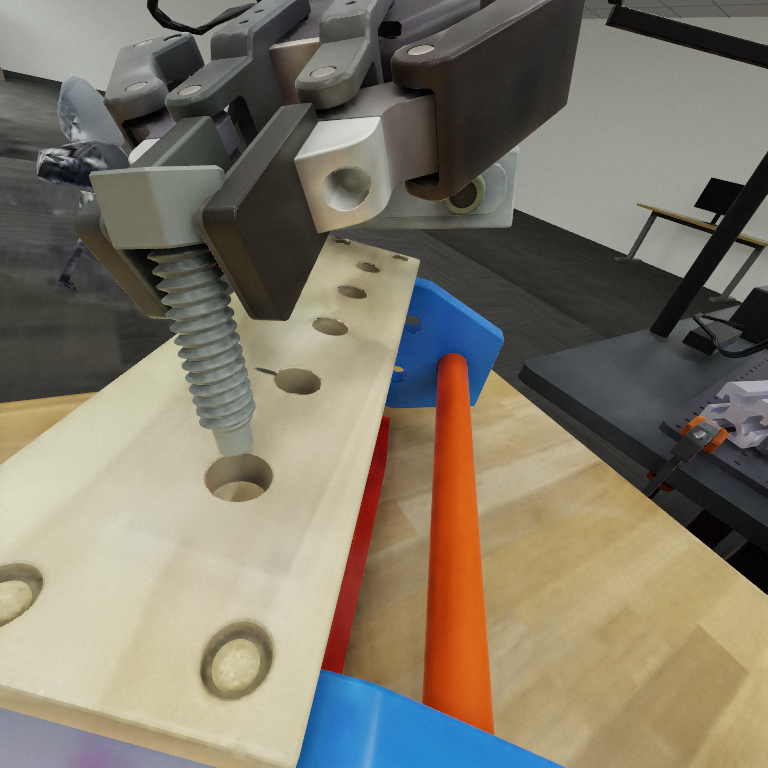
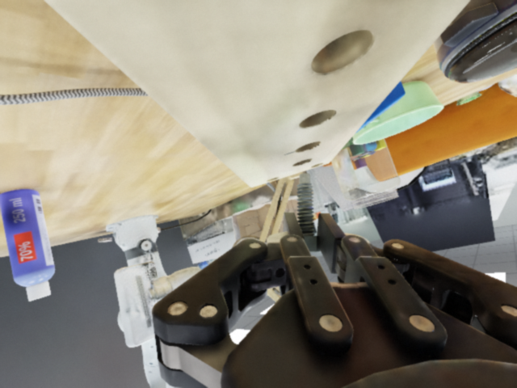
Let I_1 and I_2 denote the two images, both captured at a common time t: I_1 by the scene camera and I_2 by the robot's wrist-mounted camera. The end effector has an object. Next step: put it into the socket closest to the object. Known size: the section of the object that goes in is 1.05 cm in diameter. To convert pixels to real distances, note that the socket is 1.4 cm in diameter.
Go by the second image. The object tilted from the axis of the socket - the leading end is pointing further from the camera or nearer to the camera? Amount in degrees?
Further, 7 degrees

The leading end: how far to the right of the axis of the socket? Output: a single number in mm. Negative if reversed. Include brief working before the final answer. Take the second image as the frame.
Leading end at [304, 174], socket at [302, 162]
Gap along the axis ≈ 8.1 mm
Pushed straight in, it lands at [301, 163]
Its miss has a component of 1.3 px to the left
Scale that way ≈ 1.49 px/mm
Offset = 1.3 / 1.49 = 0.9 mm
Answer: -0.9

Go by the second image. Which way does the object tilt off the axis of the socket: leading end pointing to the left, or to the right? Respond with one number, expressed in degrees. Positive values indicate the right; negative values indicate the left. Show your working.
Leading end at [304, 174]
30 mm back along its center line: [305, 218]
If it were straight, that would be at [318, 216]
The difference has a component of 12.7 px to the left
At about 1.52 px/mm, that's 12.7 / 1.52 = 8.4 mm
Its back end leans asin(8.4 / 30) = 16° that way, so its leading end points to the right
Answer: 16
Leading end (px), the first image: [237, 447]
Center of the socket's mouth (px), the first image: [240, 475]
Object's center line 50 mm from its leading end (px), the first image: [165, 181]
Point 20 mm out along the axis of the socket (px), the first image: [242, 404]
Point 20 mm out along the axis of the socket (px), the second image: [311, 190]
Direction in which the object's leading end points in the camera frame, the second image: [0.01, -0.99, 0.17]
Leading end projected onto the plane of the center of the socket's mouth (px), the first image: [236, 473]

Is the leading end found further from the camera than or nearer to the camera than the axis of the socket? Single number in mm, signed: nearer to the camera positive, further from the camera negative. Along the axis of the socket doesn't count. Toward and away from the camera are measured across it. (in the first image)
-0.5
